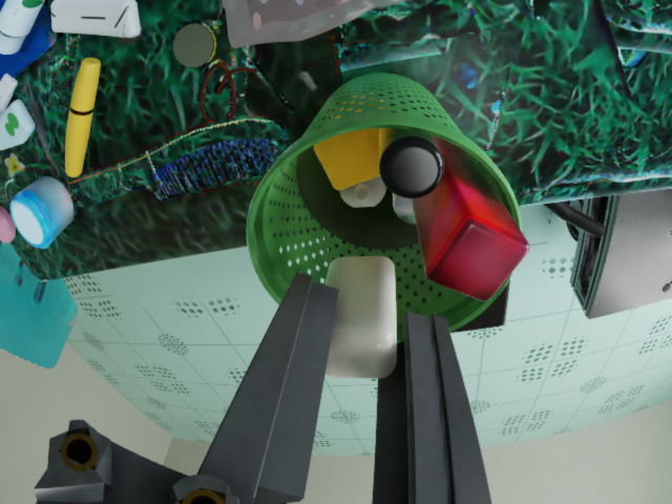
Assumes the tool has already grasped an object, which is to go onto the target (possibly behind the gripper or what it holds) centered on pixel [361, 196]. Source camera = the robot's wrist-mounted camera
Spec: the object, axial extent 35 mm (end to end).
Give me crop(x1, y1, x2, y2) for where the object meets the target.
crop(270, 180, 480, 390)
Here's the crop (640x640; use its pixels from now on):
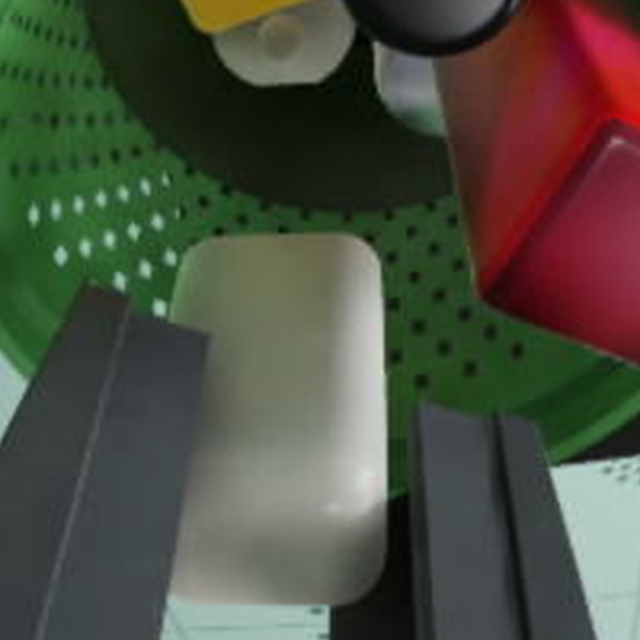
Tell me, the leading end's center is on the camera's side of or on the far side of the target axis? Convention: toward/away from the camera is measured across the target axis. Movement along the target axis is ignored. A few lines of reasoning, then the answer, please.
Leading end at (282, 309), target at (279, 50)
Gap along the axis ≈ 48.4 mm
Pushed straight on, it lands at (299, 85)
Its miss has a component of 32.9 px away from the camera
Scale that way ≈ 5.97 px/mm
Offset = 32.9 / 5.97 = 5.5 mm
So: far side
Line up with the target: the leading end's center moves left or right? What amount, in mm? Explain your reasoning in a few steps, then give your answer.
Leading end at (282, 309), target at (279, 50)
Gap along the axis ≈ 48.4 mm
Pushed straight on, it lands at (299, 85)
Its miss has a component of 22.8 px right
Scale that way ≈ 6.88 px/mm
Offset = 22.8 / 6.88 = 3.3 mm
So: left, 3.3 mm
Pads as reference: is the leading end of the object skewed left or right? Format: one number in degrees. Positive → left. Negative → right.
0
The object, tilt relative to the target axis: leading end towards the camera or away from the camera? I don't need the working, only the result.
away
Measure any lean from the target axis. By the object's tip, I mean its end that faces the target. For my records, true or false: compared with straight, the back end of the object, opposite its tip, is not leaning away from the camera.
True
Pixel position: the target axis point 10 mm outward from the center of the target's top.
(275, 85)
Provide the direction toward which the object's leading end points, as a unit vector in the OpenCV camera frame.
[0.11, -0.55, 0.83]
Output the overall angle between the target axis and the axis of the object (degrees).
5 degrees
